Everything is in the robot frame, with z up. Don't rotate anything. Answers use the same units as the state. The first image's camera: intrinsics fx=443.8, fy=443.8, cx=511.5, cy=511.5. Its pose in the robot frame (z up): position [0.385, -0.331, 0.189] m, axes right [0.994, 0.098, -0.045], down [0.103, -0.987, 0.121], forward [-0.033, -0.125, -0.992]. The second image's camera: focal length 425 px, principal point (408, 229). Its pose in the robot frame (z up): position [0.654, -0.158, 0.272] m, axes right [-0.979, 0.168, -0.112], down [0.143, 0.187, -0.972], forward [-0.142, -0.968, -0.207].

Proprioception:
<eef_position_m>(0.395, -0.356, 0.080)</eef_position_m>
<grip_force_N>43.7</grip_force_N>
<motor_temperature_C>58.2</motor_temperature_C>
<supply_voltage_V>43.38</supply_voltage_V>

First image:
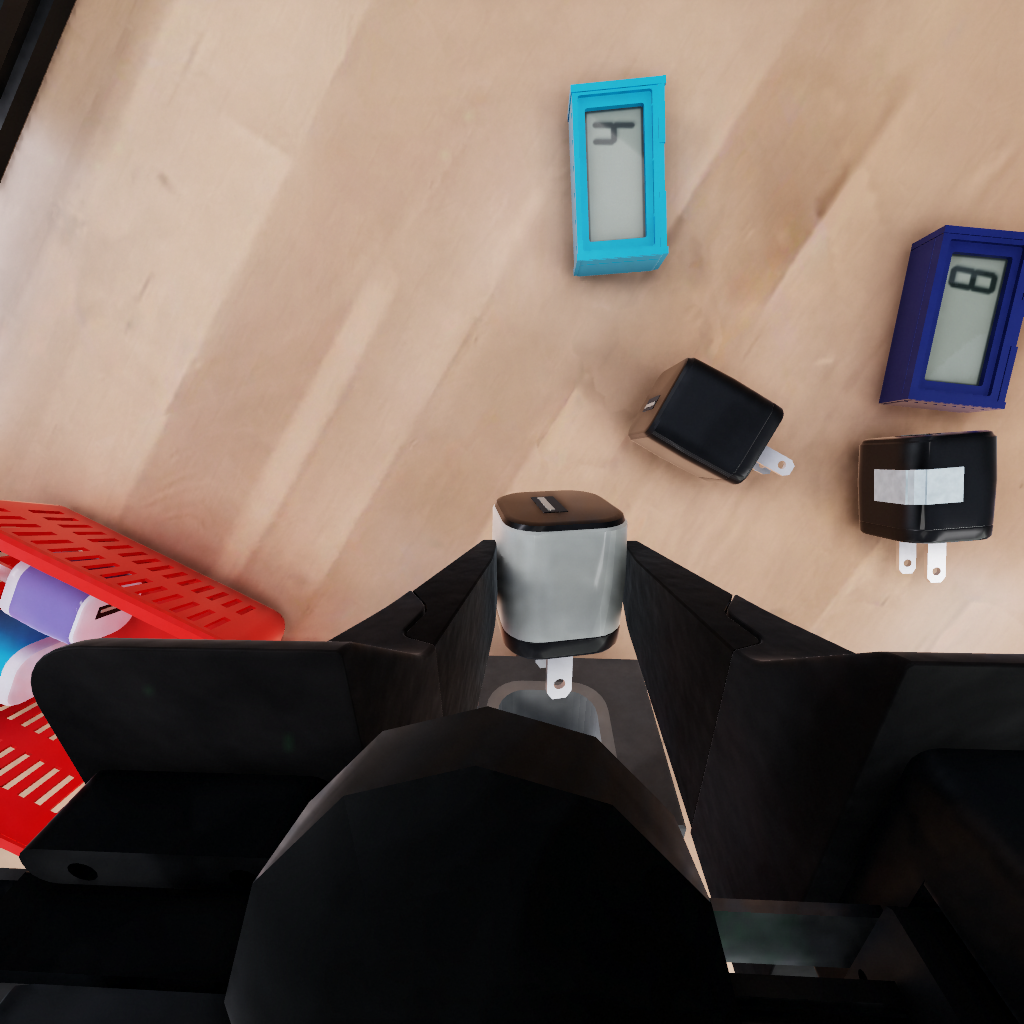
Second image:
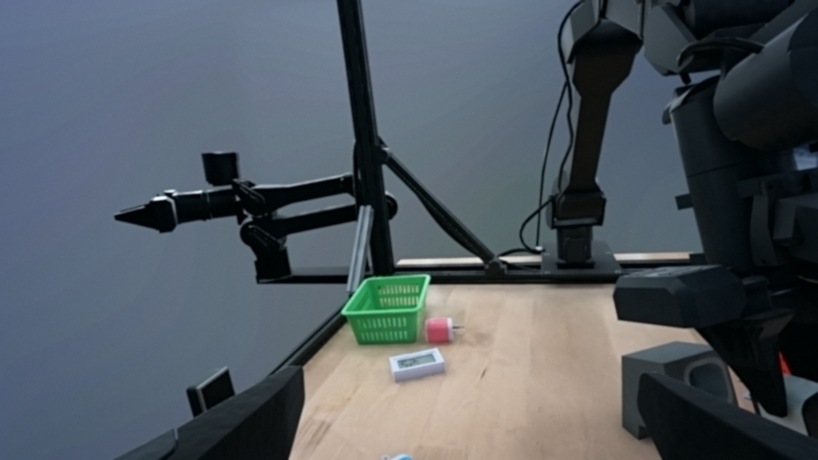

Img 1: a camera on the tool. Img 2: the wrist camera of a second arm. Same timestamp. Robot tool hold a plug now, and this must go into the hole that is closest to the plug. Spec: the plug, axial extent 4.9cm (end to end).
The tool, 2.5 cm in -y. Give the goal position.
(0.395, -0.381, 0.080)
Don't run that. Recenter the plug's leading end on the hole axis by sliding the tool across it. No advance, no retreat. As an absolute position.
(0.395, -0.354, 0.075)
